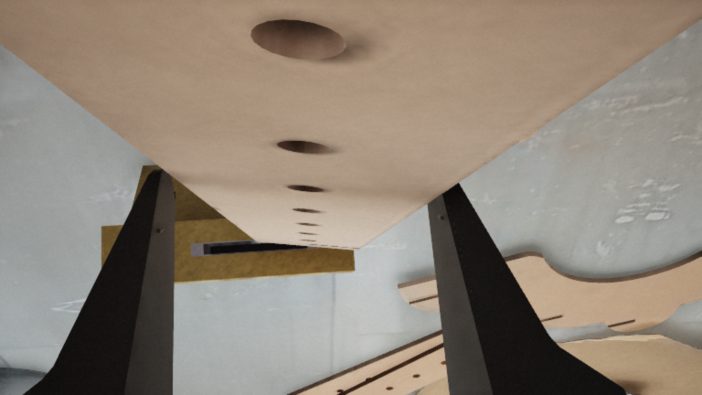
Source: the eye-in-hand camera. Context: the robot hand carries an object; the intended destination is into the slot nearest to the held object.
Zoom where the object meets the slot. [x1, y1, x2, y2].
[130, 15, 510, 395]
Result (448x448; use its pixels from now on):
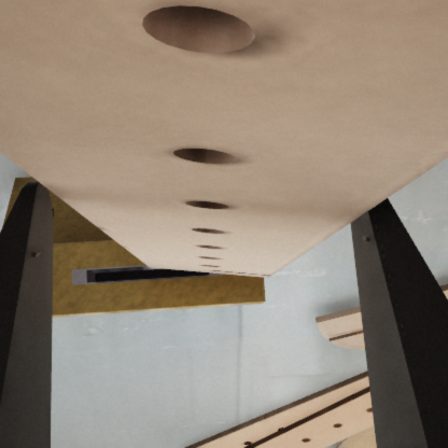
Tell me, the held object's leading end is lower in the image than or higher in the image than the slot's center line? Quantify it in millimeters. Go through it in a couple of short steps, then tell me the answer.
Leading end at (210, 267), slot at (148, 272)
Gap along the axis ≈ 0.6 mm
Pushed straight in, it lands at (210, 267)
Its miss has a component of 5.1 px toward the top of the picture
Scale that way ≈ 3.48 px/mm
Offset = 5.1 / 3.48 = 1.5 mm
Answer: higher, 1.5 mm
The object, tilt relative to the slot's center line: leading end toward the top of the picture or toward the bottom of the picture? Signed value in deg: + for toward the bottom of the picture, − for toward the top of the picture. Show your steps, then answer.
Leading end at (210, 267)
50 mm back along its center line: (209, 251)
If it were straight, that would be at (203, 249)
The difference has a component of 1.6 px toward the bottom of the picture
At about 4.61 px/mm, that's 1.6 / 4.61 = 0.3 mm
Its tail end leans asin(0.3 / 50) = 0° that way
Answer: 0
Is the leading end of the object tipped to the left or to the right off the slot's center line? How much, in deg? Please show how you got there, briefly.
Leading end at (210, 267)
50 mm back along its center line: (209, 251)
If it were straight, that would be at (203, 249)
The difference has a component of 5.8 px to the right
At about 4.64 px/mm, that's 5.8 / 4.64 = 1.2 mm
Its tail end leans asin(1.2 / 50) = 1° that way, so its leading end points to the left
Answer: left, 1°
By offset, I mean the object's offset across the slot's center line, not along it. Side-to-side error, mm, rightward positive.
17.7 mm
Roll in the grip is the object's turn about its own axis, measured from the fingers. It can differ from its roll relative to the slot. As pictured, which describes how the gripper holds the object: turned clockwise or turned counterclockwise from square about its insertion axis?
It's held turned clockwise from square.
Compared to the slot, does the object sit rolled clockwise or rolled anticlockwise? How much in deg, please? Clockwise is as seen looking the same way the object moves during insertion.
clockwise, 9°
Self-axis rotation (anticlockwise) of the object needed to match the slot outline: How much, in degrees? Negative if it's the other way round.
9
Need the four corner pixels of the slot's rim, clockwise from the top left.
(86, 270), (208, 262), (209, 274), (86, 282)
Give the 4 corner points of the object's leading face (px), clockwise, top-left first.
(150, 257), (269, 267), (268, 277), (149, 267)
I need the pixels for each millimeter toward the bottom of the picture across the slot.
3.5
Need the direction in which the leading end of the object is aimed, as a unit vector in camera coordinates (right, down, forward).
[-0.07, 0.14, 0.99]
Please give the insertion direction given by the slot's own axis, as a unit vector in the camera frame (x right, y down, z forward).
[-0.04, 0.15, 0.99]
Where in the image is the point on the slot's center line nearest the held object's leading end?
(147, 272)
